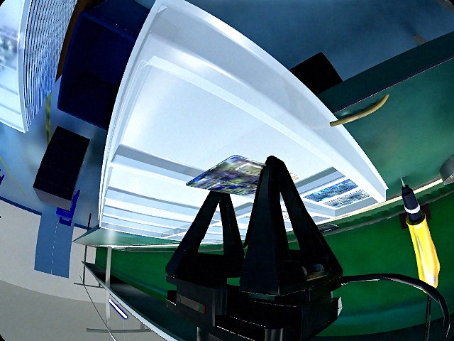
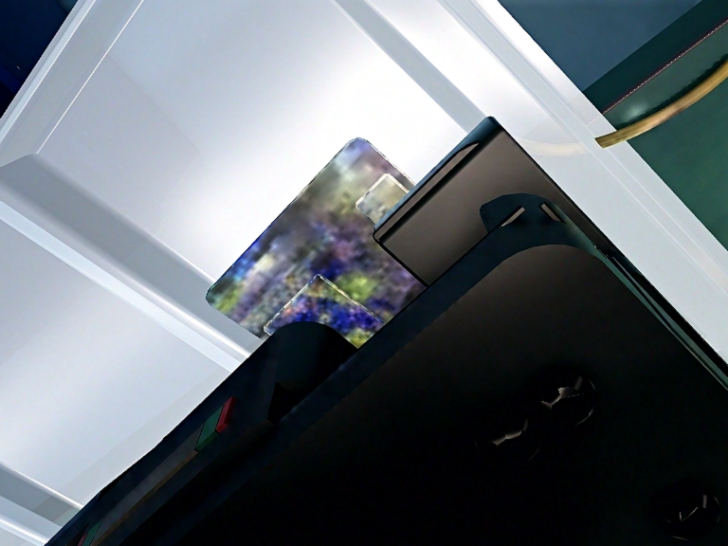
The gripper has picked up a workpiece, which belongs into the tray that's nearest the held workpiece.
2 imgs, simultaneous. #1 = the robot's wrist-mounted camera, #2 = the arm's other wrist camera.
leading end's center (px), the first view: (243, 180)
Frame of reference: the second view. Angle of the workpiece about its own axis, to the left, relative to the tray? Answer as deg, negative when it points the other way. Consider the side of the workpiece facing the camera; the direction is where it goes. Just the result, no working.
-1
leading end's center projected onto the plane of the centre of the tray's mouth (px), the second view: (373, 288)
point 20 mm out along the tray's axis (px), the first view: (245, 197)
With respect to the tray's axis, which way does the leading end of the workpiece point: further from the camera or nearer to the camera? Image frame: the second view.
nearer
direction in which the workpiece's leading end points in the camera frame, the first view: [-0.04, -0.92, 0.38]
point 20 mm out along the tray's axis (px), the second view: (379, 298)
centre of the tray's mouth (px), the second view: (374, 261)
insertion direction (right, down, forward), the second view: [-0.04, -0.44, 0.90]
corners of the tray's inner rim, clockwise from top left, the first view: (142, 62), (346, 176), (274, 204), (110, 162)
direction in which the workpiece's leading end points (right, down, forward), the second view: [-0.06, -0.51, 0.86]
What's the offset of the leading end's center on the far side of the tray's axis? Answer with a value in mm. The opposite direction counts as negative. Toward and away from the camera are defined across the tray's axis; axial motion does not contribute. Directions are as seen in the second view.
7.7
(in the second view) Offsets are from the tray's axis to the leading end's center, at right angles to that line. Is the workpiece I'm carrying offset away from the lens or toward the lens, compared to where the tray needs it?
It's offset away from the lens.
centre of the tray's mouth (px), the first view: (243, 170)
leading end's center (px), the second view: (374, 296)
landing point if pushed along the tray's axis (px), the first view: (243, 175)
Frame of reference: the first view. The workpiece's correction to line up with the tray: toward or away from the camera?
Toward
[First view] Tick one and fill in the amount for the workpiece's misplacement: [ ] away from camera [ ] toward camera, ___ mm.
Away from camera, 7.8 mm
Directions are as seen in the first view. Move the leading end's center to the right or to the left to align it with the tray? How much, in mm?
right, 0.4 mm
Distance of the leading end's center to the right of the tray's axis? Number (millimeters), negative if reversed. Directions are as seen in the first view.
-0.4
